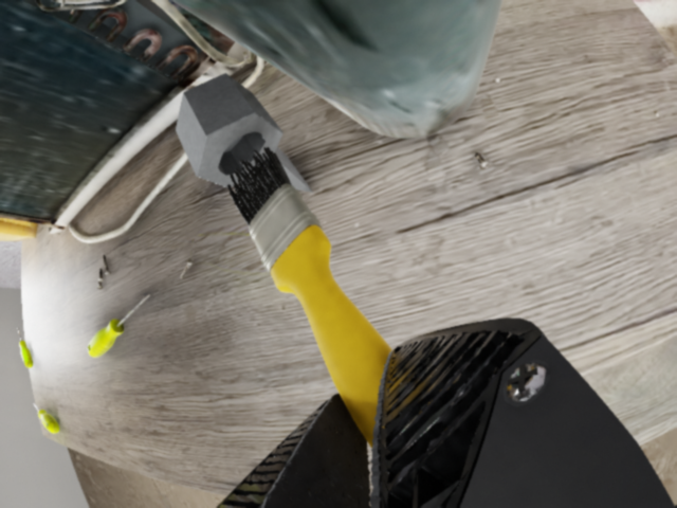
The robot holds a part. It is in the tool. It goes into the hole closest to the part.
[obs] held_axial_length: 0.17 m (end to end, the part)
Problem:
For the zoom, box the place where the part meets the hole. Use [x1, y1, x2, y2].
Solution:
[150, 100, 460, 410]
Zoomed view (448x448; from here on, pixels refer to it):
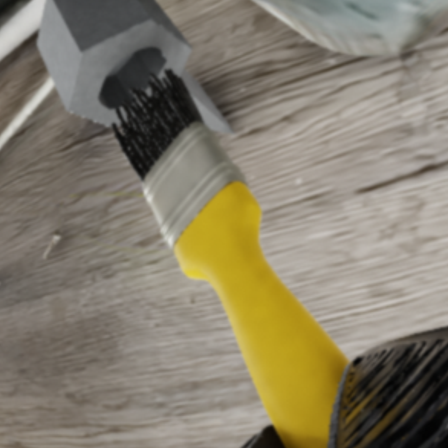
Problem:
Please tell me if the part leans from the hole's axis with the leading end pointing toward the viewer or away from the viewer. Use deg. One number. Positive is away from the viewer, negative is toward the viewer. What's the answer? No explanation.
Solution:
18
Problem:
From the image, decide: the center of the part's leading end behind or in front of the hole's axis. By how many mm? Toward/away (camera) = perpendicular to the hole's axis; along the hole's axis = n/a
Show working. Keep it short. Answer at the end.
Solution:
Leading end at [146, 104], hole at [130, 78]
Gap along the axis ≈ 17.8 mm
Pushed straight in, it lands at [125, 71]
Its miss has a component of 8.6 px toward the viewer
Scale that way ≈ 1.85 px/mm
Offset = 8.6 / 1.85 = 4.6 mm
Answer: In front, 4.6 mm
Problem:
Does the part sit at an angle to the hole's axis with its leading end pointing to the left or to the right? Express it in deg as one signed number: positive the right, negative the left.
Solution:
2
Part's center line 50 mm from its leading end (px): [199, 201]
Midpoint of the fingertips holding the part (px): [328, 408]
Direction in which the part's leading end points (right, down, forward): [-0.46, -0.67, 0.59]
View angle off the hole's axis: 48 degrees
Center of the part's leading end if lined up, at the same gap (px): [151, 111]
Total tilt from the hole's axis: 18 degrees
